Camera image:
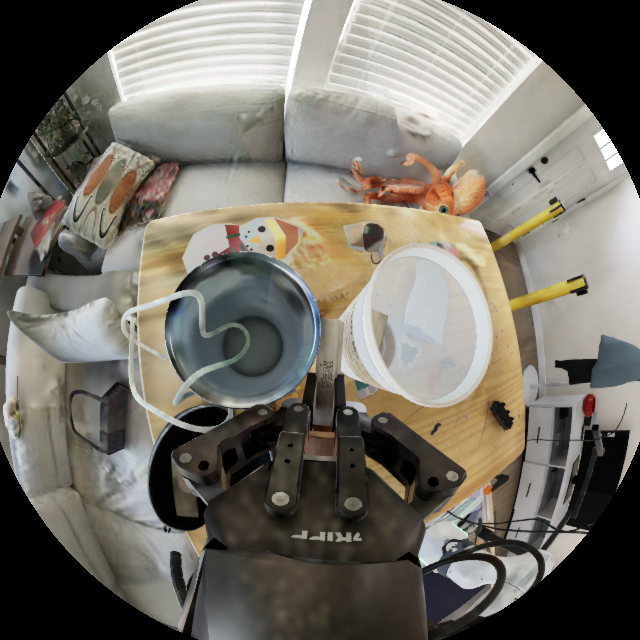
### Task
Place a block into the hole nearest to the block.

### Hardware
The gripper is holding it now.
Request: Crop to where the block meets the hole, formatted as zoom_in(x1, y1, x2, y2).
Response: zoom_in(240, 280, 410, 450)
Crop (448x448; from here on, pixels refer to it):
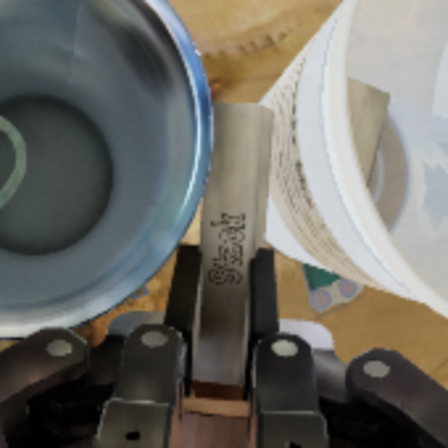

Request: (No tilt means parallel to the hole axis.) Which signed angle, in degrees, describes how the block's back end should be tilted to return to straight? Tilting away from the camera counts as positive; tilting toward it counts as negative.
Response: +11°

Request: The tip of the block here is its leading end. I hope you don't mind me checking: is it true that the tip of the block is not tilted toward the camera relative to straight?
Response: Yes

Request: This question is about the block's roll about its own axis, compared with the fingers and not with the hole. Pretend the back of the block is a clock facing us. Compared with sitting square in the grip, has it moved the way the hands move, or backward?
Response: It has moved the way the hands move, 9°.

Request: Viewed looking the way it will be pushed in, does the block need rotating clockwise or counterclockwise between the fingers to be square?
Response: counterclockwise

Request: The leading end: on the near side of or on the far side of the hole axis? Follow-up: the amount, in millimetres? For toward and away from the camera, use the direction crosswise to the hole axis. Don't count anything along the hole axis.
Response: Can't tell exactly from this view: probably between 6.0 mm to the near side and 10.0 mm to the far side. I'd look again from closer, or from another side.

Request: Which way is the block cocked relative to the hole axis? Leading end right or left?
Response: right

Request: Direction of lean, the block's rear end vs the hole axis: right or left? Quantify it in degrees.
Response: left, 2°

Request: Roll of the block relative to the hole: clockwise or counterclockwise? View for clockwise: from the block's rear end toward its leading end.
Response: clockwise
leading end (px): (224, 368)
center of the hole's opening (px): (222, 389)
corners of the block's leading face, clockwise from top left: (207, 351), (255, 357), (243, 387), (189, 380)
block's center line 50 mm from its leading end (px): (237, 197)
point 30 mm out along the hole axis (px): (234, 287)
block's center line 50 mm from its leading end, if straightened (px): (243, 197)
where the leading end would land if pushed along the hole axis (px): (222, 388)
